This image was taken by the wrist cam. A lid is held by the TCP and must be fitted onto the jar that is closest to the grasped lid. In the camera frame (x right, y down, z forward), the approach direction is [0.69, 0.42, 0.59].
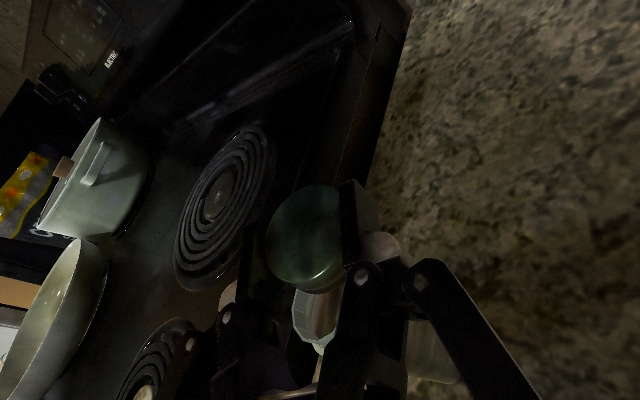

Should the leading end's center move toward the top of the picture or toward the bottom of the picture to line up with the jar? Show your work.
Leading end at [323, 244], jar at [318, 301]
Gap along the axis ≈ 18.9 mm
Pushed straight on, it lands at [350, 257]
Its miss has a component of 52.6 px toward the top of the picture
Scale that way ≈ 2.11 px/mm
Offset = 52.6 / 2.11 = 24.9 mm
=> down

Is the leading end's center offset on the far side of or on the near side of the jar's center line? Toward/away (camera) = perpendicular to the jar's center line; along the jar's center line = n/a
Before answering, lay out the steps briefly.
Leading end at [323, 244], jar at [318, 301]
Gap along the axis ≈ 18.9 mm
Pushed straight on, it lands at [350, 257]
Its miss has a component of 13.0 px to the near side
Scale that way ≈ 1.44 px/mm
Offset = 13.0 / 1.44 = 9.0 mm
=> near side

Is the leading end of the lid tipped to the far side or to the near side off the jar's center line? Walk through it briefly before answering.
If it were straight, the lid would be seen about 50° from end-on
It's seen about 39° from end-on
Its back end leans 50 - 39 = 11° to the near side, so its leading end points to the far side
=> far side

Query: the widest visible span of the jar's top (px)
83

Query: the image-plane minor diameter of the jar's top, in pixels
54

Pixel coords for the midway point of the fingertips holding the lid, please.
[309, 212]

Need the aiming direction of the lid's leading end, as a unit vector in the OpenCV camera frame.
[0.54, 0.43, 0.72]

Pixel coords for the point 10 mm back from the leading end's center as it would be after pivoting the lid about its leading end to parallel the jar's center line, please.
[307, 236]

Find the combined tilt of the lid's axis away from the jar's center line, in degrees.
12
